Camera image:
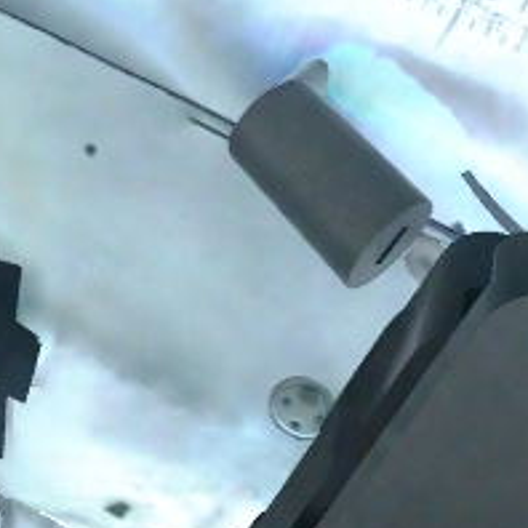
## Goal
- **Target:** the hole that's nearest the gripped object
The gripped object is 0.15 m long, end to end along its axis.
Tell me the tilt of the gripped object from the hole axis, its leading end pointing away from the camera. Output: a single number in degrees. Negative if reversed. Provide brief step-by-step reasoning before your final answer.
If it were straight, the gripped object would be seen about 77° from end-on
It's seen about 70° from end-on
Its tail end leans 77 - 70 = 7° nearer to the camera, so its leading end points further from the camera
Answer: 7
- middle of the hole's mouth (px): [391, 245]
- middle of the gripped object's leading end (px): [412, 246]
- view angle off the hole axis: 75 degrees
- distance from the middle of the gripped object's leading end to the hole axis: 3.6 mm
